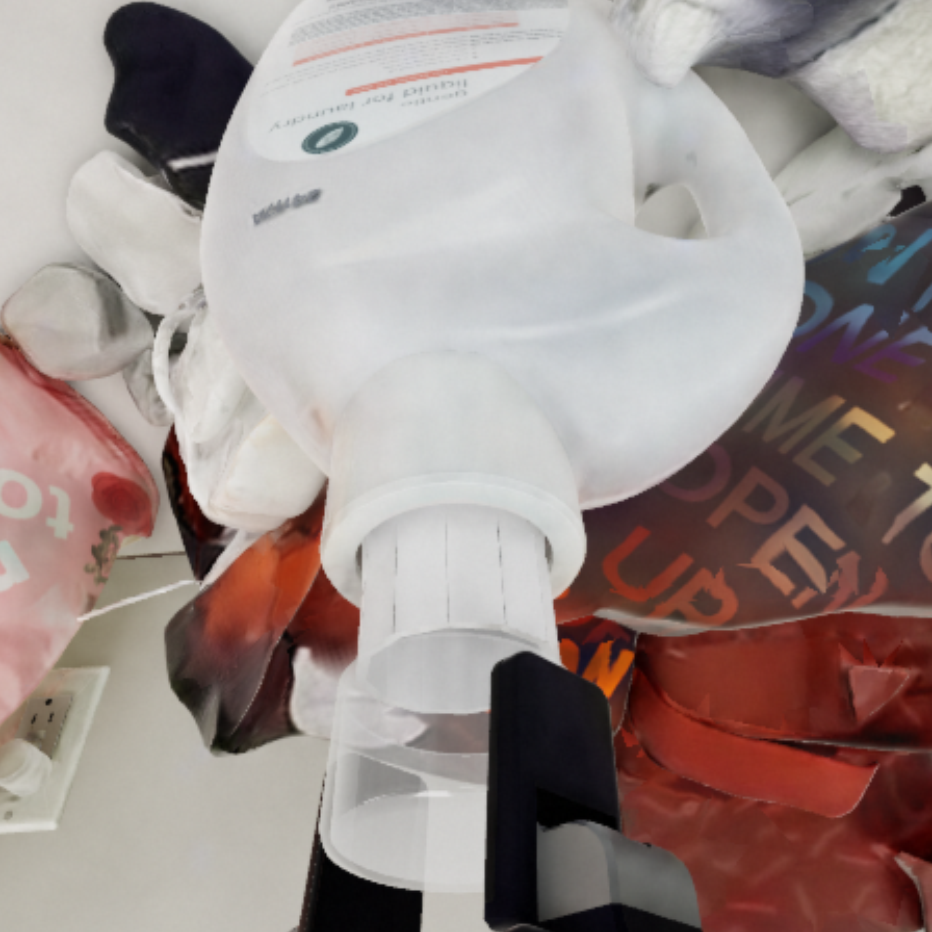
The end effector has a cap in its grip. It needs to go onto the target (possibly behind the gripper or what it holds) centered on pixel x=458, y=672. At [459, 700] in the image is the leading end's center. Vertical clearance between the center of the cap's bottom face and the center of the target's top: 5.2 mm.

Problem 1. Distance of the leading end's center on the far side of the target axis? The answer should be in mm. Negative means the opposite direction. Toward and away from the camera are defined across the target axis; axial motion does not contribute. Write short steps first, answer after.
Leading end at [459, 700], target at [458, 672]
Gap along the axis ≈ 5.2 mm
Pushed straight on, it lands at [458, 674]
Its miss has a component of 1.2 px farther from the camera
Scale that way ≈ 2.29 px/mm
Offset = 1.2 / 2.29 = 0.5 mm
=> +0.5

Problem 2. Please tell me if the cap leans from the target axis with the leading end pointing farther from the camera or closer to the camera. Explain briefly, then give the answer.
If it were straight, the cap would be seen about 67° from end-on
It's seen about 62° from end-on
Its tail end leans 67 - 62 = 5° closer to the camera, so its leading end points farther from the camera
=> Farther

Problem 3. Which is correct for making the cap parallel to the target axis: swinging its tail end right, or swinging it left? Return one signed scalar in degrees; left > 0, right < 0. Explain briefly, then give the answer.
Leading end at [459, 700]
20 mm back along its center line: [454, 810]
If it were straight, that would be at [462, 814]
The difference has a component of 7.6 px left
At about 5.86 px/mm, that's 7.6 / 5.86 = 1.3 mm
Its tail end leans asin(1.3 / 20) = 4° that way, so its leading end points right
=> -4

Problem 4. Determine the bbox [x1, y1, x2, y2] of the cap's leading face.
[338, 632, 579, 754]

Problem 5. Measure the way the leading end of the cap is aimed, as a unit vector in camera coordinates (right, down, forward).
[0.02, -0.66, 0.75]
